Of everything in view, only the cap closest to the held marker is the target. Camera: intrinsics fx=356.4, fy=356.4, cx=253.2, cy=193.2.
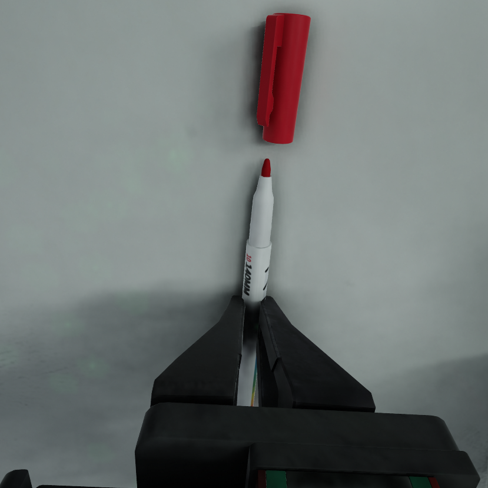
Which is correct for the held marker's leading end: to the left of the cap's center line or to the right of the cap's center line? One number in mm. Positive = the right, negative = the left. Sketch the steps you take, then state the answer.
Leading end at (267, 158), cap at (277, 140)
Gap along the axis ≈ 7.6 mm
Pushed straight in, it lands at (269, 138)
Its miss has a component of 8.5 px to the left
Scale that way ≈ 2.8 px/mm
Offset = 8.5 / 2.8 = 3.0 mm
So: -3.0
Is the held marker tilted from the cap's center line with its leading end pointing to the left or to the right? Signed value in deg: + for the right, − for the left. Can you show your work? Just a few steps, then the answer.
Leading end at (267, 158)
50 mm back along its center line: (256, 273)
If it were straight, that would be at (256, 271)
The difference has a component of 0.5 px to the right
At about 2.38 px/mm, that's 0.5 / 2.38 = 0.2 mm
Its tail end leans asin(0.2 / 50) = 0° that way
So: 0
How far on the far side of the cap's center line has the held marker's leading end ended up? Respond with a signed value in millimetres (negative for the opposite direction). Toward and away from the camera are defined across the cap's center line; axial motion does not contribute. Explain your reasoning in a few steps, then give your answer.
Leading end at (267, 158), cap at (277, 140)
Gap along the axis ≈ 7.6 mm
Pushed straight in, it lands at (269, 138)
Its miss has a component of 1.0 px further from the camera
Scale that way ≈ 0.68 px/mm
Offset = 1.0 / 0.68 = 1.5 mm
So: 1.5
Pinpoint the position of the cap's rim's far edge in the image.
(277, 136)
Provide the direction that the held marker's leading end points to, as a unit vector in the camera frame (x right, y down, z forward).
[0.08, -0.93, -0.37]
